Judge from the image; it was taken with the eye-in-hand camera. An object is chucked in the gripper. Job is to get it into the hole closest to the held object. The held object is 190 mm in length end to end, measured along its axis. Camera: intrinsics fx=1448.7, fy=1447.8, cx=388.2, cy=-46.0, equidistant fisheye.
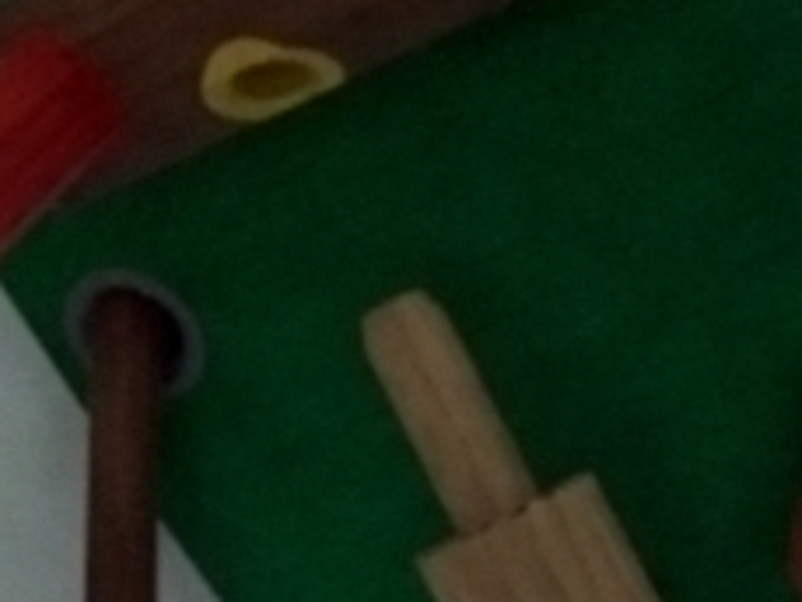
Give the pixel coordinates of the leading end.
(391, 304)

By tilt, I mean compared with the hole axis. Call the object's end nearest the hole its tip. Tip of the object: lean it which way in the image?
Right

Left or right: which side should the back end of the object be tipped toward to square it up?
Left

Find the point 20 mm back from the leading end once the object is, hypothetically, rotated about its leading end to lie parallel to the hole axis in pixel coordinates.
(432, 512)

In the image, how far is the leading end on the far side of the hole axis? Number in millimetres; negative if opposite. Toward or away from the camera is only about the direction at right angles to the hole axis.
1.3

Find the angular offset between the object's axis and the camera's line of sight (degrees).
83°

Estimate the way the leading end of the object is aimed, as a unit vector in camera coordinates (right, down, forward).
[-0.45, -0.83, 0.33]

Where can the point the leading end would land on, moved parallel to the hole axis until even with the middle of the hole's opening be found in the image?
(348, 78)

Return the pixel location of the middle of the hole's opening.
(272, 84)

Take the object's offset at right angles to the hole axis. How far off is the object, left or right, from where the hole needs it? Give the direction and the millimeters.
7.6 mm right

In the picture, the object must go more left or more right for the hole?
More left

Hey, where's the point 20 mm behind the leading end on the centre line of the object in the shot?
(490, 496)

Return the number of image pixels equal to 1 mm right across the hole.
10.1

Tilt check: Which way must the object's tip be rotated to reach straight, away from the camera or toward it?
The tip must be rotated 11° away from the camera.

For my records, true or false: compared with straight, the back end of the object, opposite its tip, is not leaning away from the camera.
False

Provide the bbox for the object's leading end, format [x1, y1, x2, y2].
[357, 286, 425, 321]

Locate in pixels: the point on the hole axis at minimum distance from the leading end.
(309, 313)

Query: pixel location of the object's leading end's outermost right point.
(425, 287)
